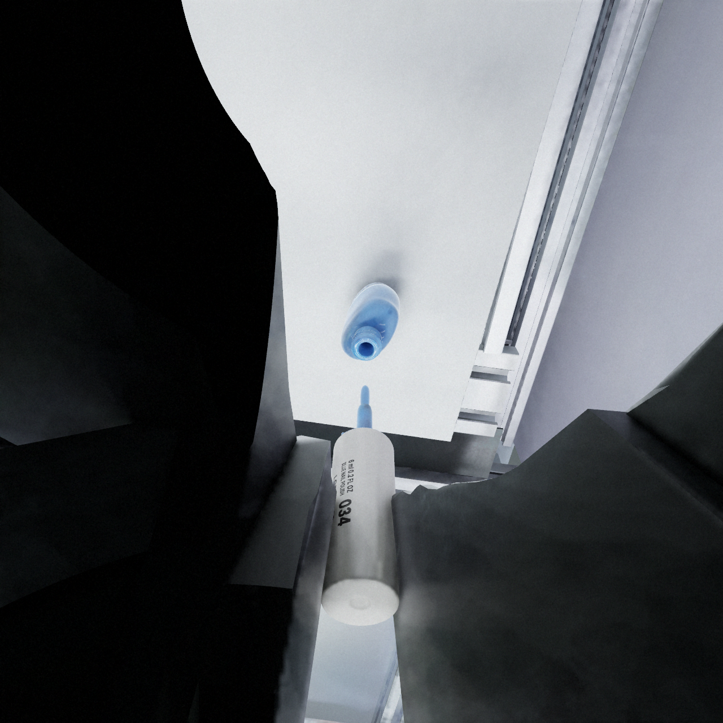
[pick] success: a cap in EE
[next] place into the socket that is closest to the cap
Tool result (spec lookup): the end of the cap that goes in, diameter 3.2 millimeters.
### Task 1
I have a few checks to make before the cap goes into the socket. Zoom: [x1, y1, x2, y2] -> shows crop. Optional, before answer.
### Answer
[290, 330, 420, 460]
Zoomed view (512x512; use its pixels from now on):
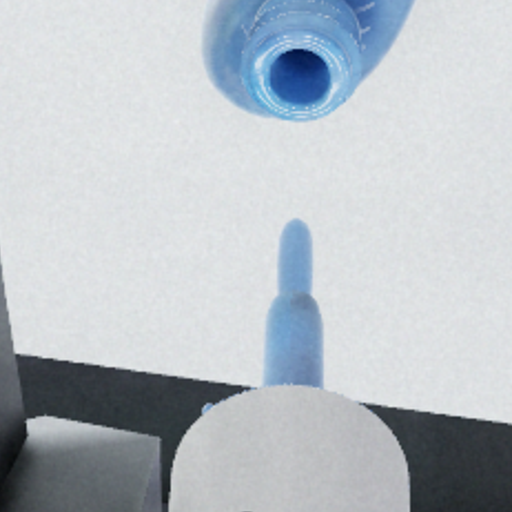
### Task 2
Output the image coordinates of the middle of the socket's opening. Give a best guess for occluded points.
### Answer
(299, 77)
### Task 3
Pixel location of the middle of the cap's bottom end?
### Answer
(296, 224)
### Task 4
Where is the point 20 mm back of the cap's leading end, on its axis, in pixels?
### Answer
(293, 359)
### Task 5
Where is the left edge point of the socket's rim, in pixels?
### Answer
(269, 73)
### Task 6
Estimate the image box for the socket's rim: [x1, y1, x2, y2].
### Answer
[270, 50, 329, 104]
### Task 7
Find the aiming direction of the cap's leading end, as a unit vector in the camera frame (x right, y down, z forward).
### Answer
[0.02, -0.47, 0.88]
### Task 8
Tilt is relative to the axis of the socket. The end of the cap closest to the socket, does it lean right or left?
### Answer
It leans left.
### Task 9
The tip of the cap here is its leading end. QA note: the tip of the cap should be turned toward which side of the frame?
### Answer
Right
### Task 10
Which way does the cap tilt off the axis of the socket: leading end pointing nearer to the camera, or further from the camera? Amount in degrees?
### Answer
0°
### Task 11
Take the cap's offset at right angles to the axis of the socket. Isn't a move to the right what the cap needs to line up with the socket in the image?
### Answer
No
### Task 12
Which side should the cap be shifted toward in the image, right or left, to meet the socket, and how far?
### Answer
Left, 1.9 mm
